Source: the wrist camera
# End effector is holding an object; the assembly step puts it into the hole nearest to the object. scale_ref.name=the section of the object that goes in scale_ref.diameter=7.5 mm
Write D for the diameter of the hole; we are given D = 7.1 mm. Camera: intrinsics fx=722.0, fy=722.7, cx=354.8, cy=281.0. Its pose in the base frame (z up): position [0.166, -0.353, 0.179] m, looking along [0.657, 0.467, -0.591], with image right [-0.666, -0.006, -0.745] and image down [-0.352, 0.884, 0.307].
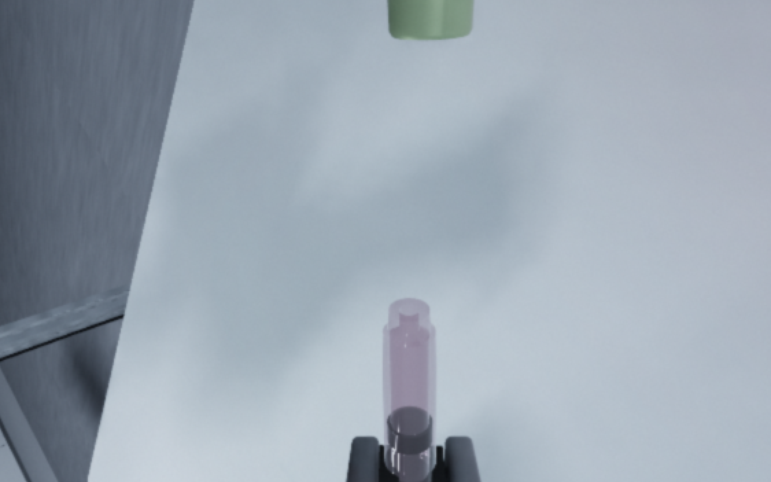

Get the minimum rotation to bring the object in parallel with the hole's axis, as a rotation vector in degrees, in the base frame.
[4, 0, 5]

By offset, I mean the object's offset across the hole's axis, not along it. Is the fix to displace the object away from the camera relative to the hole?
No

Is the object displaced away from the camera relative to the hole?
Yes

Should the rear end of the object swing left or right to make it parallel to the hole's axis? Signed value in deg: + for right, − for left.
0

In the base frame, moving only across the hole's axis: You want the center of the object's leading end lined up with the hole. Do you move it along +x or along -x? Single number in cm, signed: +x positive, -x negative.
-0.65

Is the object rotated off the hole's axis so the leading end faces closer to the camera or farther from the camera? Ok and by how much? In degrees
Closer, 6 degrees

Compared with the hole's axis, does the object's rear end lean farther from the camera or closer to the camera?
Farther

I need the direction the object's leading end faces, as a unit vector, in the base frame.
[-0.02, -1.00, 0.09]
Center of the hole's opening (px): [430, 34]
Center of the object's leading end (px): [409, 309]
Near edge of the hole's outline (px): [431, 39]
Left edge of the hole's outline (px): [394, 36]
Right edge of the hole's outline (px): [467, 33]
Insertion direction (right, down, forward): [-0.04, -0.90, -0.43]
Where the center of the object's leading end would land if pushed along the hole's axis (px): [405, 27]
